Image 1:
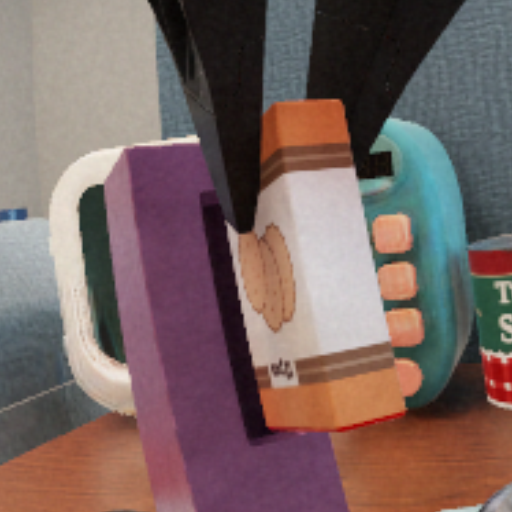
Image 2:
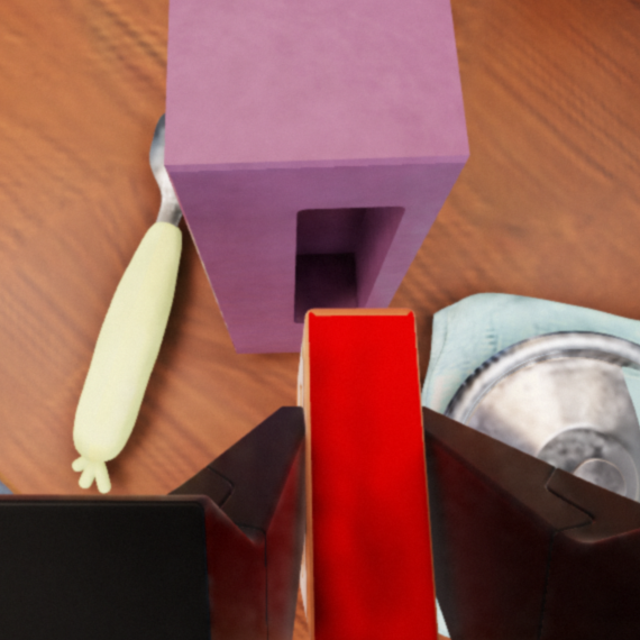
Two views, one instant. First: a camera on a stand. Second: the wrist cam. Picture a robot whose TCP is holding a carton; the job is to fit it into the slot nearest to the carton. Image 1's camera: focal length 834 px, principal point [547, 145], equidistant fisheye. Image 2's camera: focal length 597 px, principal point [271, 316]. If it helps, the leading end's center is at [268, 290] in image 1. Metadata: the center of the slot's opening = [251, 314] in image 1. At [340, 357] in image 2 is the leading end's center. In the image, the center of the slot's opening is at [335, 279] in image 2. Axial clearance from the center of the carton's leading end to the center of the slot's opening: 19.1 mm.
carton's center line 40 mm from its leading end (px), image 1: [323, 265]
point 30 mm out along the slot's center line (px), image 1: [287, 302]
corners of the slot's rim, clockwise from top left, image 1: [198, 191], [258, 185], [309, 433], [249, 448]
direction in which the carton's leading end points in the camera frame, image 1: [-0.59, 0.29, 0.75]
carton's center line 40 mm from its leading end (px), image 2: [346, 558]
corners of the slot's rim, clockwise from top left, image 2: [297, 209], [407, 206], [358, 321], [293, 323]
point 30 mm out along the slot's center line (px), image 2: [342, 411]
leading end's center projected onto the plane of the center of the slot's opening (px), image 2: [335, 273]
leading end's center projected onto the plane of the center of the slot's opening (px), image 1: [247, 299]

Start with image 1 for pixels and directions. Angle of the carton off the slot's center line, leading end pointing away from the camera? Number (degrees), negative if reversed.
1.0

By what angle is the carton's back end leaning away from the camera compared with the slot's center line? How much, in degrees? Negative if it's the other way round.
-1.0

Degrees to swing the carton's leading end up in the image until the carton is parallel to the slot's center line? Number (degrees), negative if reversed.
0.8

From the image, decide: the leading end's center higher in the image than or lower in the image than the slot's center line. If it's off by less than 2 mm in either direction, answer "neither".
higher

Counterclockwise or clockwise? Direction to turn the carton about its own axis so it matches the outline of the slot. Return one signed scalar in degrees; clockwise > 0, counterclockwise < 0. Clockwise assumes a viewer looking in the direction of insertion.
-0.5
